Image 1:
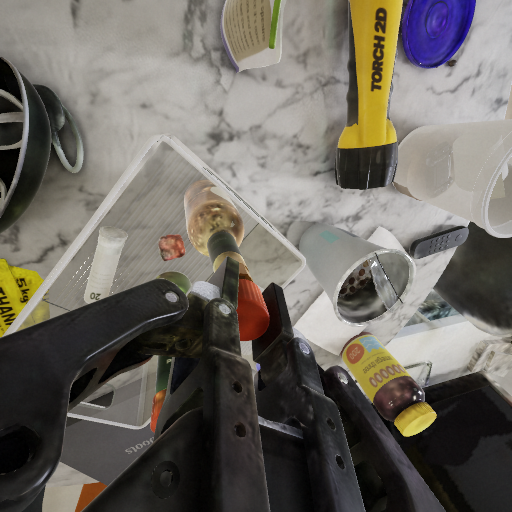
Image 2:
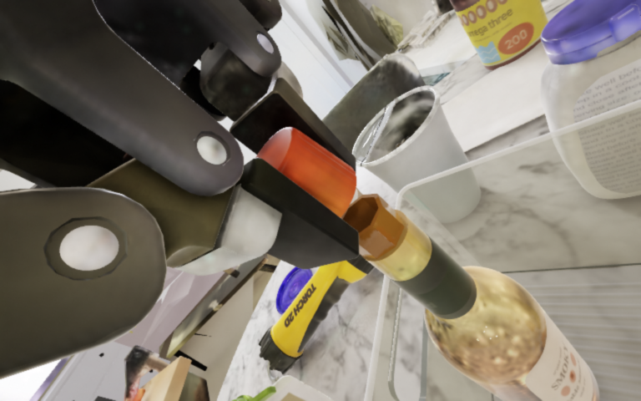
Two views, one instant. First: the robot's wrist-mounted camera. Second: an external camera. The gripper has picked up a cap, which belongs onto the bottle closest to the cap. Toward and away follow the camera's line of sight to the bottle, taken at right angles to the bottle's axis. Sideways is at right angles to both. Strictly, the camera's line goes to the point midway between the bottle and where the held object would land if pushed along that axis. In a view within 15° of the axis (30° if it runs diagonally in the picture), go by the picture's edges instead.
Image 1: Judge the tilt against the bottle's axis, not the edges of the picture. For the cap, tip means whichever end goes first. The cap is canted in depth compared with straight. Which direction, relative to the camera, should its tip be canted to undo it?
Toward the camera

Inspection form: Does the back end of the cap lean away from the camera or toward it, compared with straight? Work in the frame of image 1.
The back end leans 6° toward the camera.

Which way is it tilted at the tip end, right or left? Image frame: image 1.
right

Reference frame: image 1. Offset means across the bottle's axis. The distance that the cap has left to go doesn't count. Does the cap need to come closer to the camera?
No.

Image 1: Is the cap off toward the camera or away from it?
toward

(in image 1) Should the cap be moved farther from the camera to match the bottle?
Yes
